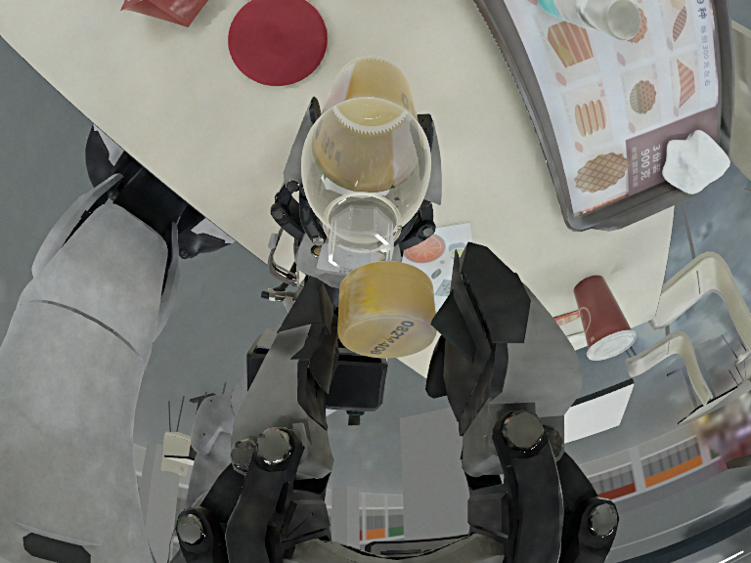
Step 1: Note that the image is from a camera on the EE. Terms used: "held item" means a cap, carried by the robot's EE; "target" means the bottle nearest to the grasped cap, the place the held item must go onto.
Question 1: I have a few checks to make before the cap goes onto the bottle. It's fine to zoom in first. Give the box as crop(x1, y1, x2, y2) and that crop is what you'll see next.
crop(270, 160, 490, 380)
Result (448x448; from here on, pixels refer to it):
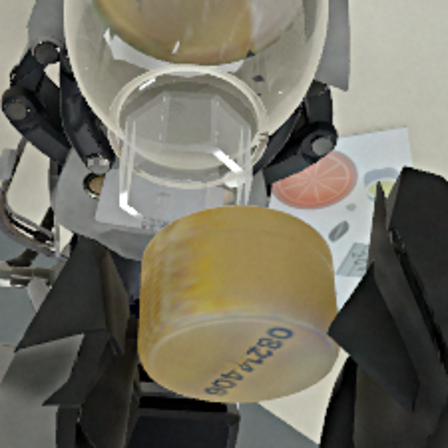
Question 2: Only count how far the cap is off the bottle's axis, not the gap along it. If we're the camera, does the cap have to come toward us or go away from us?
away from us
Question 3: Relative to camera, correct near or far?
Far
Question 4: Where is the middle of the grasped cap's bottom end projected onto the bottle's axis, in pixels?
[180, 272]
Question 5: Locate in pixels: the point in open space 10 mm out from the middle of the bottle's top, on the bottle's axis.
[182, 238]
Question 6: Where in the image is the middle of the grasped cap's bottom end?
[237, 265]
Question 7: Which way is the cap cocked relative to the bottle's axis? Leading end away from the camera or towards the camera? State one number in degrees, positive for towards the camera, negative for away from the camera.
1
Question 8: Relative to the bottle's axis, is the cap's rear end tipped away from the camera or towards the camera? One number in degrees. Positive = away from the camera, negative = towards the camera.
1
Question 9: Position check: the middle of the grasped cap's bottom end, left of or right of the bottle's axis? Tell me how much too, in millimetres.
right, 9 mm
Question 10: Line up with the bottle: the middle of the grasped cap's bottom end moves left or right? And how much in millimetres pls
left, 9 mm
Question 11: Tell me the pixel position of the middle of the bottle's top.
[184, 193]
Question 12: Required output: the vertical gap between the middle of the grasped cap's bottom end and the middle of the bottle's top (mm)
17 mm
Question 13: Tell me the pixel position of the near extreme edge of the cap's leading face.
[241, 203]
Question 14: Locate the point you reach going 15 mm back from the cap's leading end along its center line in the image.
[239, 351]
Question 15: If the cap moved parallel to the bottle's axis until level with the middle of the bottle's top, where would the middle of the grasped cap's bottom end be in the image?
[235, 185]
